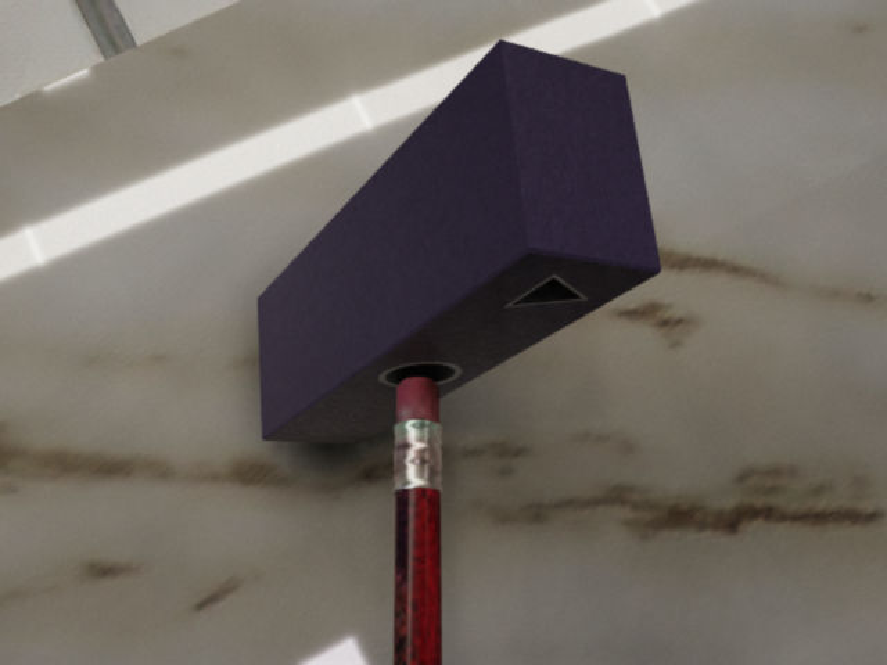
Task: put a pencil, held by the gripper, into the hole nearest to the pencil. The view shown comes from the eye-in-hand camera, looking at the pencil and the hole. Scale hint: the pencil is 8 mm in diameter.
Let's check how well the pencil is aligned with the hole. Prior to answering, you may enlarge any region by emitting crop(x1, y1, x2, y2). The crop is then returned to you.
crop(260, 270, 590, 600)
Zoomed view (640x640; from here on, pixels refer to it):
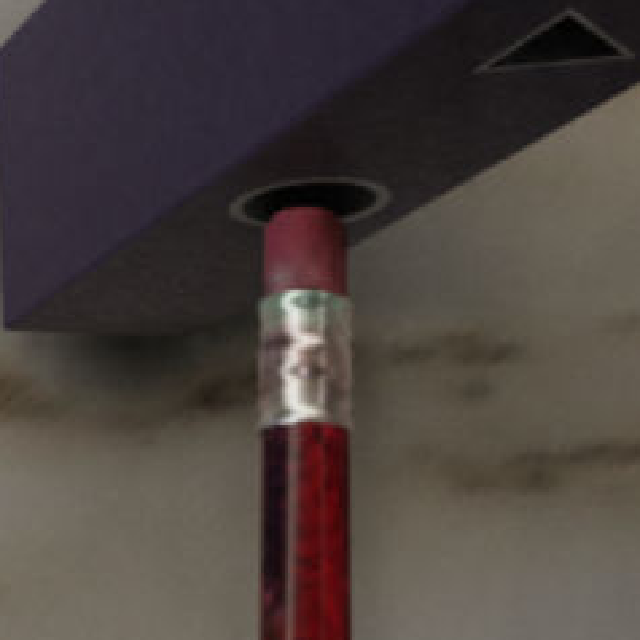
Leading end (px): (305, 218)
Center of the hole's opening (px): (310, 203)
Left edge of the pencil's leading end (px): (264, 219)
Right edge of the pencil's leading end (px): (346, 218)
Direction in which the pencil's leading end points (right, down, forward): [-0.01, -0.91, 0.41]
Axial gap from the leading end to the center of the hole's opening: 0.38 cm
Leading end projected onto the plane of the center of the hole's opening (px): (302, 177)
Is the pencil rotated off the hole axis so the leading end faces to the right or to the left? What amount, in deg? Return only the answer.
5° right
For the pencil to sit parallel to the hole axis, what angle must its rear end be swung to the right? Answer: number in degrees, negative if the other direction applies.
5
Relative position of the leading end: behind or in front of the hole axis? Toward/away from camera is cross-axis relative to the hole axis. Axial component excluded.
In front
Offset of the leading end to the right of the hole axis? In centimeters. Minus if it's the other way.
-0.05
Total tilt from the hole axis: 7°
